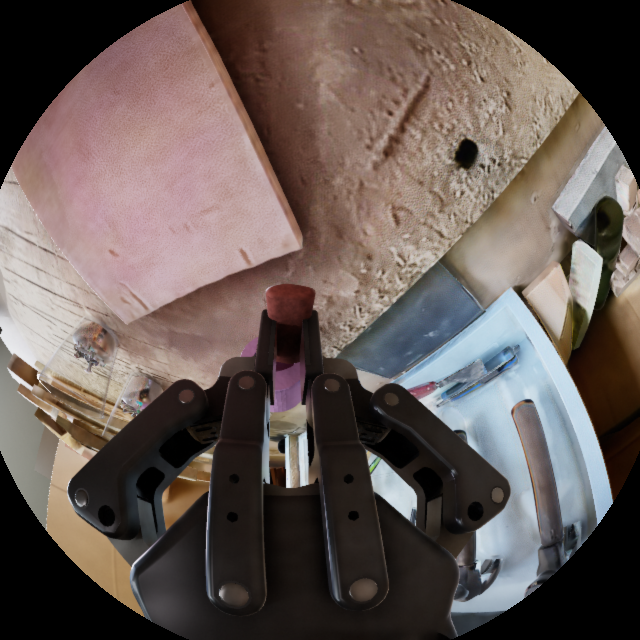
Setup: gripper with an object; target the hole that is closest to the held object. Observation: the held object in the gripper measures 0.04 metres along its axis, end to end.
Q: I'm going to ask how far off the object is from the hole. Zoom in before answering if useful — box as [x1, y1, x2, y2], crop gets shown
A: [240, 290, 380, 430]
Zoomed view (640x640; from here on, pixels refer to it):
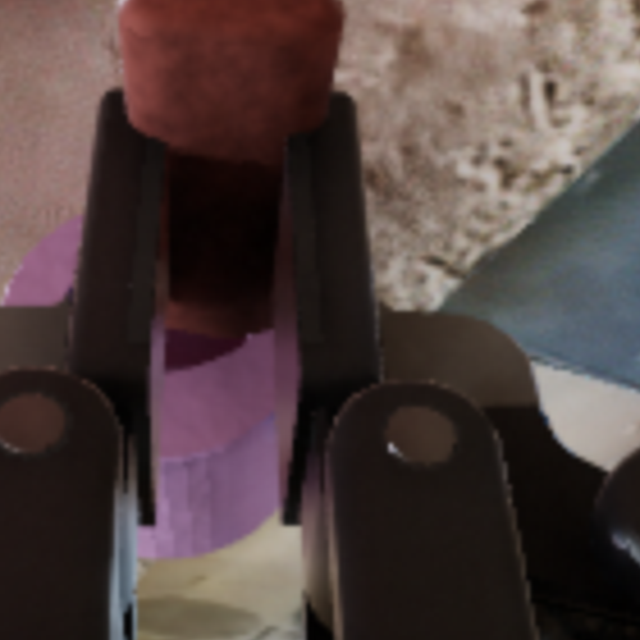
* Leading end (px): (219, 300)
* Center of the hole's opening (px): (155, 316)
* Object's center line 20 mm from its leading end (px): (224, 169)
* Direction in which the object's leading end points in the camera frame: [-0.12, 0.75, 0.65]
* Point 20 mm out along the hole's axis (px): (145, 210)
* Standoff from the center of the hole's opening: 9 mm
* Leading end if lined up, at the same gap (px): (151, 271)
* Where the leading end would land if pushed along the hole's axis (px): (220, 344)
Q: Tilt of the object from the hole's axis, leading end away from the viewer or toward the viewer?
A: Toward
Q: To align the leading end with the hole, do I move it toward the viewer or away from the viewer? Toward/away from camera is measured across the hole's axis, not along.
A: Away
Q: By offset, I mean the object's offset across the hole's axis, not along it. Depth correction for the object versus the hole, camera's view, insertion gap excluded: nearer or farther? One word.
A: farther
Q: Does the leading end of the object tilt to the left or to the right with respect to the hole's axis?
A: Left
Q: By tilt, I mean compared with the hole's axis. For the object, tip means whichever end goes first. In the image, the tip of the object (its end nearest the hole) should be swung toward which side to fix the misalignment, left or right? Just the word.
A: right
